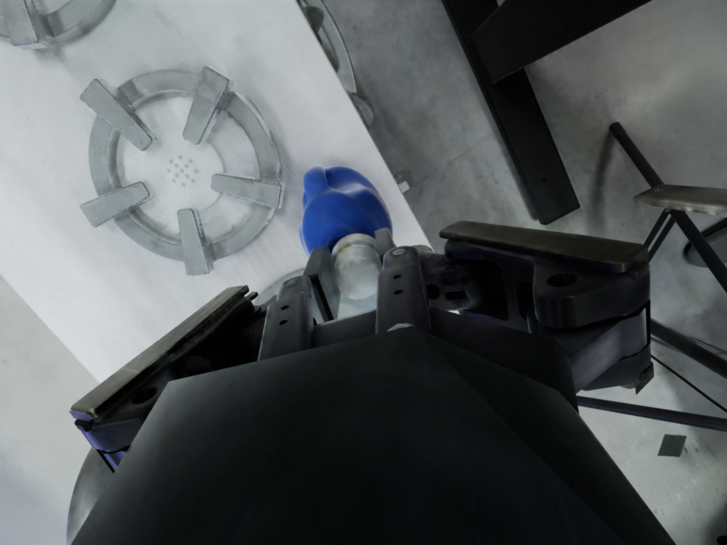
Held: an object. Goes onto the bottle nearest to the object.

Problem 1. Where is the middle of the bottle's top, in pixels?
(343, 255)
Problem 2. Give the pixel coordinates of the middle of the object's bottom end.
(357, 257)
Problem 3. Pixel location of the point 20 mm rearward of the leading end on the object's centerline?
(358, 276)
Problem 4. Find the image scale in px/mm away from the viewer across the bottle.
2.0
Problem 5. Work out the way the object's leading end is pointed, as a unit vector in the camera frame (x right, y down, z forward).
[-0.03, -0.44, 0.90]
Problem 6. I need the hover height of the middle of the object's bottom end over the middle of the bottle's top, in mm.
3 mm
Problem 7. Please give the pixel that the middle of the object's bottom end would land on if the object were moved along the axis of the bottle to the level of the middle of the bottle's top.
(357, 255)
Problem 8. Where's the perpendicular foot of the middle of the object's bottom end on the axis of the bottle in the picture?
(343, 257)
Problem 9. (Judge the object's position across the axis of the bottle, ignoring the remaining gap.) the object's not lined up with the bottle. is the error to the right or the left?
to the right
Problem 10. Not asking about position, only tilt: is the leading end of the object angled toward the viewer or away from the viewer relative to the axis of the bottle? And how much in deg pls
toward, 8 degrees
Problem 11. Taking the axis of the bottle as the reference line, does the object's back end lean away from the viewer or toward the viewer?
away
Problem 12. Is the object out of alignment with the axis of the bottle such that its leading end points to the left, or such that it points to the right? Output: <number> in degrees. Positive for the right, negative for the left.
-3
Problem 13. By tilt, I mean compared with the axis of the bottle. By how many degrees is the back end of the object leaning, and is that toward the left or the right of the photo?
3°, toward the right.
